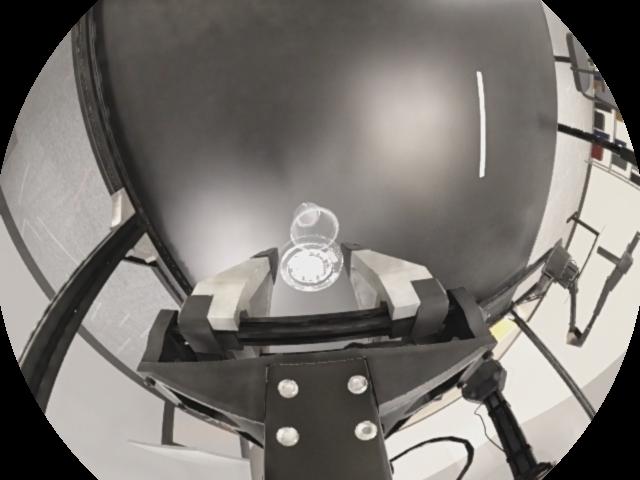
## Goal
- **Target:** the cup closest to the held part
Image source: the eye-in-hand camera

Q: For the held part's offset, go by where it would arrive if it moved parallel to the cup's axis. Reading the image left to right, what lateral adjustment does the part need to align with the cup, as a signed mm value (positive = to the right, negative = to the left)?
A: +13.2 mm
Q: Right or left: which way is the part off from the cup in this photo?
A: It's off to the left.
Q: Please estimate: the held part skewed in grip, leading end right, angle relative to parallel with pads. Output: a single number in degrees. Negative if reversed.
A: 0.0
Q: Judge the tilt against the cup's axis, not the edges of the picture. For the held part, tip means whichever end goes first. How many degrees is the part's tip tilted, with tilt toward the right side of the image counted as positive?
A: 9.0°
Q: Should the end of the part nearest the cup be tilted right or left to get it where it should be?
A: left
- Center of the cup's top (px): (315,231)
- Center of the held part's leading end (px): (310,262)
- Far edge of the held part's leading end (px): (320,285)
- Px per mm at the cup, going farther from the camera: 1.0
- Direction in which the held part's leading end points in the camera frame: [-0.08, -0.50, 0.86]
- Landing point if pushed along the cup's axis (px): (301,237)
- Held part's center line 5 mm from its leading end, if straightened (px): (311,266)
